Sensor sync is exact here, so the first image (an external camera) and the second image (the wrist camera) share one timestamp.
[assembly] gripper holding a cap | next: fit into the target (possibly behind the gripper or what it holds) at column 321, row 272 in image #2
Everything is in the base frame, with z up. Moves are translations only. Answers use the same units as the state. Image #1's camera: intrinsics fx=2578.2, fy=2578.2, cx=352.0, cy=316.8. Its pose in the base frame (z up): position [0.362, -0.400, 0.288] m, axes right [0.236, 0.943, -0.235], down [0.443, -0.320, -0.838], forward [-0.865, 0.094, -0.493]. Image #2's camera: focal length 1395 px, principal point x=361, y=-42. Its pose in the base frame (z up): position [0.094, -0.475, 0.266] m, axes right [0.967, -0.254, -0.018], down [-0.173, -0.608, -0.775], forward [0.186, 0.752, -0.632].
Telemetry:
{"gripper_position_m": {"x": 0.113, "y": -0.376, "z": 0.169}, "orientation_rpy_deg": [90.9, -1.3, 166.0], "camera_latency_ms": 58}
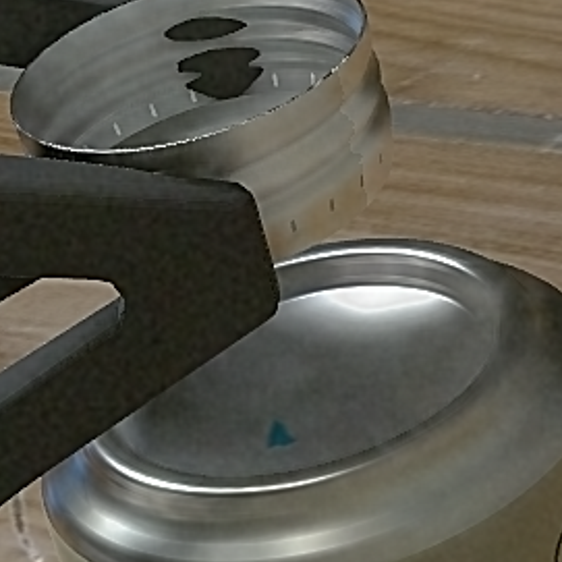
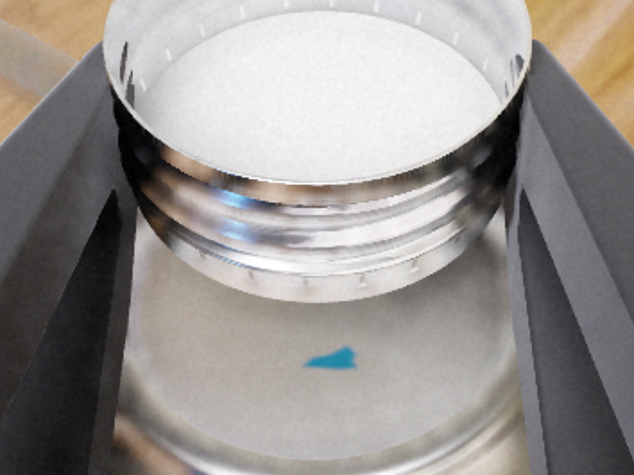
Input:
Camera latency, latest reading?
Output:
58 ms

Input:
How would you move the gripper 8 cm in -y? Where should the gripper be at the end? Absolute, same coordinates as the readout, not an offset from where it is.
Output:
{"x": 0.113, "y": -0.456, "z": 0.169}
